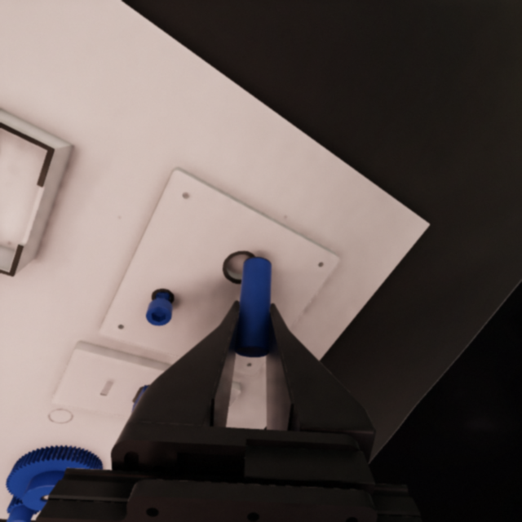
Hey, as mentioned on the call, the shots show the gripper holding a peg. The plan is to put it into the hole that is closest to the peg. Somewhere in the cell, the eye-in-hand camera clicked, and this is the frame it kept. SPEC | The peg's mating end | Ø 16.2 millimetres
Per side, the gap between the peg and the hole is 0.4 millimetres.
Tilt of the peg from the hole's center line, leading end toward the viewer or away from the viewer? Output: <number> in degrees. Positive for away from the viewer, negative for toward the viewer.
-25
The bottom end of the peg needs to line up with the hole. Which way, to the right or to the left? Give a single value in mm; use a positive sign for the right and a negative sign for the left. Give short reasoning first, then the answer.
Leading end at (257, 264), hole at (241, 267)
Gap along the axis ≈ 7.1 mm
Pushed straight in, it lands at (255, 259)
Its miss has a component of 16.3 px to the right
Scale that way ≈ 1.69 px/mm
Offset = 16.3 / 1.69 = 9.6 mm
So: -9.6
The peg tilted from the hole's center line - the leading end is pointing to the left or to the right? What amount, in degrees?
right, 19 degrees
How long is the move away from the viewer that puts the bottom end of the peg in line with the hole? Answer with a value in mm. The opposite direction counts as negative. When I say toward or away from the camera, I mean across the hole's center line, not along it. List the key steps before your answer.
Leading end at (257, 264), hole at (241, 267)
Gap along the axis ≈ 7.1 mm
Pushed straight in, it lands at (255, 259)
Its miss has a component of 3.5 px toward the viewer
Scale that way ≈ 1.49 px/mm
Offset = 3.5 / 1.49 = 2.3 mm
So: 2.3
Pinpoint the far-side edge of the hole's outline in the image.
(245, 279)
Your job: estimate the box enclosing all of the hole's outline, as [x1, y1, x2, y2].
[226, 254, 255, 280]
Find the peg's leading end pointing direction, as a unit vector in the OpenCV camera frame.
[0.04, -0.82, 0.58]
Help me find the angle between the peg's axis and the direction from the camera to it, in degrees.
55 degrees
